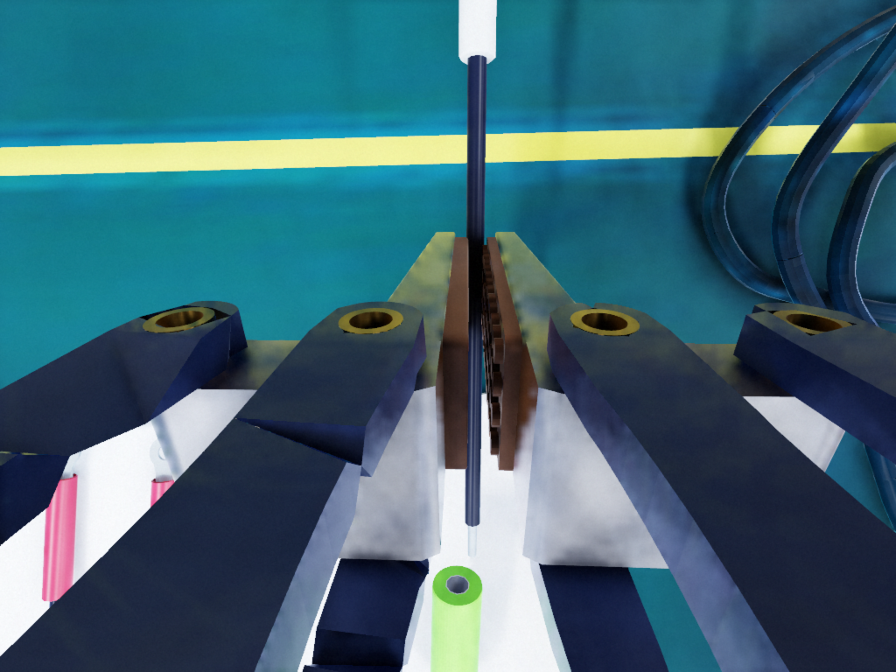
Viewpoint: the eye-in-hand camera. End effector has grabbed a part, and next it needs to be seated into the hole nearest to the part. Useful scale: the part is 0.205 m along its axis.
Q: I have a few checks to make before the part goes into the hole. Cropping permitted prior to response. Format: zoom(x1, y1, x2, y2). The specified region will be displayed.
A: zoom(400, 450, 550, 600)
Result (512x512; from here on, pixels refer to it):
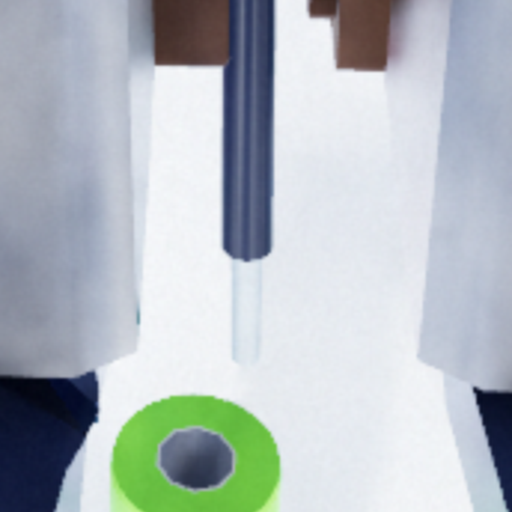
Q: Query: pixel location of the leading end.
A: (245,355)
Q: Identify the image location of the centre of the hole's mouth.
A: (196,458)
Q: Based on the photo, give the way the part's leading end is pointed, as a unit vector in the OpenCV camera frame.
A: [0.00, 0.98, 0.22]
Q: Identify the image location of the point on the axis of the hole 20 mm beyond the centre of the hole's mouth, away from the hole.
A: (204,238)
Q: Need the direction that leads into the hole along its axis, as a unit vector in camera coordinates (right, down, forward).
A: [-0.03, 0.97, 0.24]
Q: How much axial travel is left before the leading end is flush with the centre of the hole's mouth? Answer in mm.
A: 8 mm
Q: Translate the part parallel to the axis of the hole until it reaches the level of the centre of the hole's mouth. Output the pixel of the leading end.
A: (241,442)
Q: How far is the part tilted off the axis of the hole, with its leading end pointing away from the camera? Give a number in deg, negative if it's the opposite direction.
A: -1
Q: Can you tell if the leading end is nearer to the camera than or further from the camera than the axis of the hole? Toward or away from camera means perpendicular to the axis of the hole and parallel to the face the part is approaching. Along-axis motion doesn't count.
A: further
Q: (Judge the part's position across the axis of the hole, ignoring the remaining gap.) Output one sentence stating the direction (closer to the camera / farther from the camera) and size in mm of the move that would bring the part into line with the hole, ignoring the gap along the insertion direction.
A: Move it 2 mm closer to the camera.
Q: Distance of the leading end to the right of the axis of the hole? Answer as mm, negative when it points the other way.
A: 4
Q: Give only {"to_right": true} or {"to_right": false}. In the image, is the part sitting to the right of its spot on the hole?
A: {"to_right": true}
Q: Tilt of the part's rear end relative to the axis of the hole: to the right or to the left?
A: left
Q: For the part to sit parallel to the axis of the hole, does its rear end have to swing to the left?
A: no
